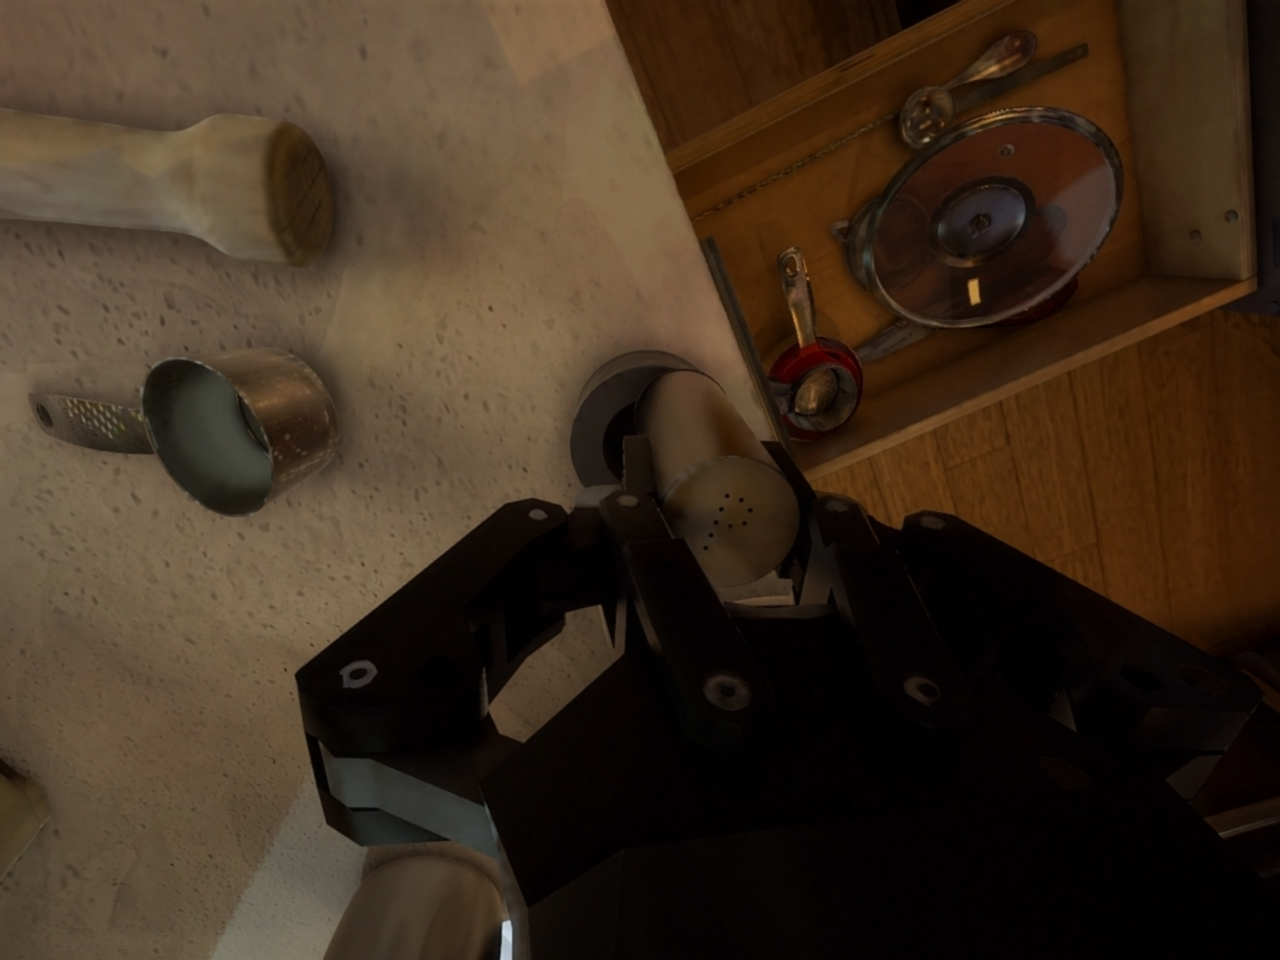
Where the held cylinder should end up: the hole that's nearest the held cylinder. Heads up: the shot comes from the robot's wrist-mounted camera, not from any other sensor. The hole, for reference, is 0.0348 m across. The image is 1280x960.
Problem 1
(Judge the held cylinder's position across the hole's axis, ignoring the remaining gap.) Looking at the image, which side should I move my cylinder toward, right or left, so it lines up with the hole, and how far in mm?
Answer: Left, 13 mm
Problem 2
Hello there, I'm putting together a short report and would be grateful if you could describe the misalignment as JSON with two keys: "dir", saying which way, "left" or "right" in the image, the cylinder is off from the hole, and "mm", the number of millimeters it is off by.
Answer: {"dir": "right", "mm": 13}
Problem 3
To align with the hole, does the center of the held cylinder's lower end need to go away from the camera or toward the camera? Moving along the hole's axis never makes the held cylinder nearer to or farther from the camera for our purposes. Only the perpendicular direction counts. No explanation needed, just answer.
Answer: Away
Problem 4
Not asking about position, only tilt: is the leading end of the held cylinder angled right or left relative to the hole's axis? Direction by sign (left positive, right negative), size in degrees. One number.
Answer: 1
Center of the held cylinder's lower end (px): (682, 416)
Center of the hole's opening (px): (651, 446)
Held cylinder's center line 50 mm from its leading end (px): (705, 472)
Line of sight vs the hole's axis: 20°
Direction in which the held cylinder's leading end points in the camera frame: [-0.06, -0.39, 0.92]
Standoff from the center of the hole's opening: 2 mm
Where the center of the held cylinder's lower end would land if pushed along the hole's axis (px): (681, 414)
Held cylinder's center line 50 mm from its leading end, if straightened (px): (703, 472)
